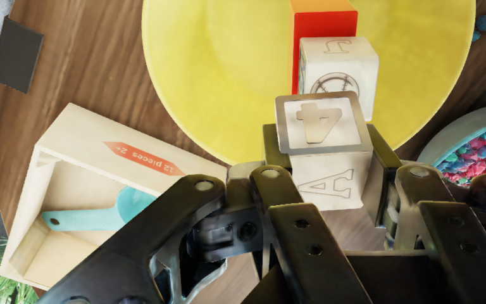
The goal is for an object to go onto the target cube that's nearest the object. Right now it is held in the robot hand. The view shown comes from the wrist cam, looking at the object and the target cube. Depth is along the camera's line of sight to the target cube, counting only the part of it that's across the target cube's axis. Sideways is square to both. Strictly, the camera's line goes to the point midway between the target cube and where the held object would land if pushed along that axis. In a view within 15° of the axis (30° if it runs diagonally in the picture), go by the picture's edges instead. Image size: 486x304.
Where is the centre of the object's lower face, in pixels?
(313, 123)

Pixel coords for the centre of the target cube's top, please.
(340, 92)

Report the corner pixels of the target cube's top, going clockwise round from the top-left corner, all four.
(305, 59), (380, 58), (372, 122), (302, 123)

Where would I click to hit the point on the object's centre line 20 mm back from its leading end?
(321, 161)

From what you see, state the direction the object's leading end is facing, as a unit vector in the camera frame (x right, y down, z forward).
[-0.02, -0.71, 0.70]

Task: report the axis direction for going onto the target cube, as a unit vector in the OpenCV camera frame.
[0.03, -0.52, 0.85]

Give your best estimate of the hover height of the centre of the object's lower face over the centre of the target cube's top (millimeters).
25 mm

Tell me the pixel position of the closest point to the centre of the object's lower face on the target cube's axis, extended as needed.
(350, 118)

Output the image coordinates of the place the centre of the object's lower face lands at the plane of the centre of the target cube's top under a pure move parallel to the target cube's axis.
(307, 96)

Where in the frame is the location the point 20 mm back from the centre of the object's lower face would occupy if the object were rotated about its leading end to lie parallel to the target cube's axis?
(320, 150)

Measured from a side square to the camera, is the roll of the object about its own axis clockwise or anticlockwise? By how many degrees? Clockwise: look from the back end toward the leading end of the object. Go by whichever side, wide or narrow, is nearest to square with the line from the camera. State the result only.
clockwise, 10°

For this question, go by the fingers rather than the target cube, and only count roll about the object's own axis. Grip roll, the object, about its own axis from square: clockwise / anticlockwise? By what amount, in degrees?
anticlockwise, 6°

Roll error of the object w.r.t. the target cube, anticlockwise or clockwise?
anticlockwise

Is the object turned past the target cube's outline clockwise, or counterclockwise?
counterclockwise

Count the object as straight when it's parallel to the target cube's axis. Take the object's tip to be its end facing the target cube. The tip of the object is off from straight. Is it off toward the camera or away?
toward

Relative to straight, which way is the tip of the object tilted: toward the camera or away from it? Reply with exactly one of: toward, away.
toward
